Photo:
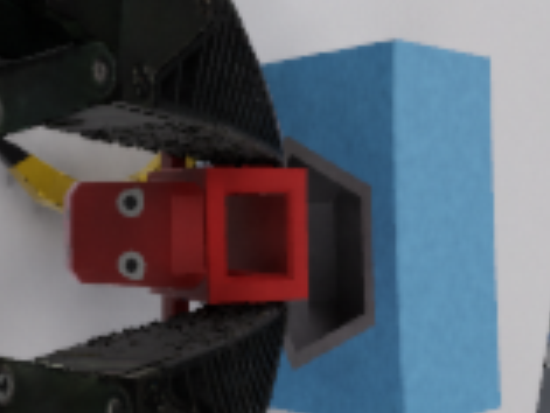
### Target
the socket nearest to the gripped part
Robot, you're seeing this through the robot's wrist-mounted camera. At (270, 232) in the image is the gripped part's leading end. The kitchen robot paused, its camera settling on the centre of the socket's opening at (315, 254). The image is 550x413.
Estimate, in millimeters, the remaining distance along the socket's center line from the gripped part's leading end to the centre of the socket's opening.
23.7 mm
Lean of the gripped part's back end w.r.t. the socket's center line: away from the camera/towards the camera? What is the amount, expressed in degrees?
10° away
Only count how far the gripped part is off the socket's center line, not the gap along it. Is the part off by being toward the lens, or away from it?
Toward the lens, 11.0 mm.
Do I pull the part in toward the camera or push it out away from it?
Push it out away from the camera, 11.0 mm.
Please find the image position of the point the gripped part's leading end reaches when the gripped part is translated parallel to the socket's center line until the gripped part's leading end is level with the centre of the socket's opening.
(343, 231)
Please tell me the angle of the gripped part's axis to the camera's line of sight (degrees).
61
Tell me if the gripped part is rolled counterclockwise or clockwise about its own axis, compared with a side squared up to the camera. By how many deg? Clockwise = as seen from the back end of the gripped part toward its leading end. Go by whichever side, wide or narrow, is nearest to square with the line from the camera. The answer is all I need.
1° clockwise
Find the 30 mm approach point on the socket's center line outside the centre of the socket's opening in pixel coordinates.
(221, 258)
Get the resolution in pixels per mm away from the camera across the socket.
2.6
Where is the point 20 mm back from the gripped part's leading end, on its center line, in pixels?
(191, 233)
